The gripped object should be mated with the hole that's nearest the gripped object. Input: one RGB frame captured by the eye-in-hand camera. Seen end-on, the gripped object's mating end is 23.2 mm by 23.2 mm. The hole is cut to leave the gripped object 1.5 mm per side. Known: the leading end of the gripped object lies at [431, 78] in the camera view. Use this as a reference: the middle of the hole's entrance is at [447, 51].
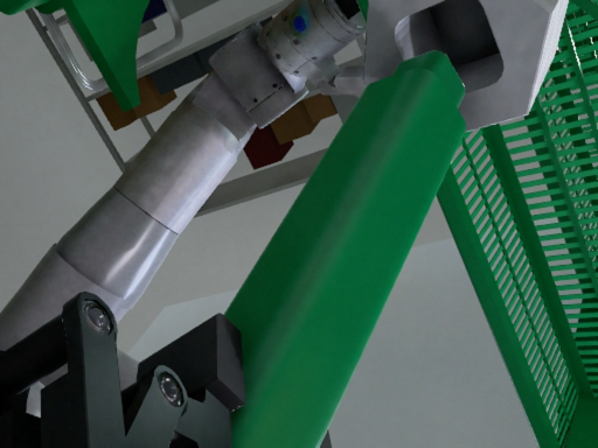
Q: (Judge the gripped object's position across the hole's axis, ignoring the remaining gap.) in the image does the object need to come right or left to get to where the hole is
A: right
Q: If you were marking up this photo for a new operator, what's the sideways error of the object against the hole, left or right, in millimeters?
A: Left, 1.9 mm
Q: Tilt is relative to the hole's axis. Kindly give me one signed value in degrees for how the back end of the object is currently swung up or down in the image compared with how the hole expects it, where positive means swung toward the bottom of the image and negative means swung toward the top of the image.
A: +16°
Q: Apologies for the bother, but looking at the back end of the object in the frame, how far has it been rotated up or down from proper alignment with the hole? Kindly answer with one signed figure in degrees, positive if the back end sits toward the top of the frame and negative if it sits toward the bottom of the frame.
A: -16°
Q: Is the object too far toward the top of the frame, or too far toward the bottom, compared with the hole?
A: Too far toward the bottom
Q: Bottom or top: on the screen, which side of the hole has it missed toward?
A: bottom
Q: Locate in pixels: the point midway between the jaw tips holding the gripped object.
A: [237, 397]
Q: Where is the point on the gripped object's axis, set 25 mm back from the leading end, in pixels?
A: [399, 137]
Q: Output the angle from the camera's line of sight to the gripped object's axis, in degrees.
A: 41°
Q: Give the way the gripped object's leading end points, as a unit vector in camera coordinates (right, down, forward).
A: [0.44, -0.73, 0.53]
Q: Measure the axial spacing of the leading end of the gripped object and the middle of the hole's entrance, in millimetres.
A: 6.7 mm
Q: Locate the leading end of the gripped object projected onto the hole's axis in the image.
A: [441, 59]
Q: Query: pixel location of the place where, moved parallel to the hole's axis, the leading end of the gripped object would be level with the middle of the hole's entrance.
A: [438, 70]
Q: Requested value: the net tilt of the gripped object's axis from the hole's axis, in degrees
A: 16°
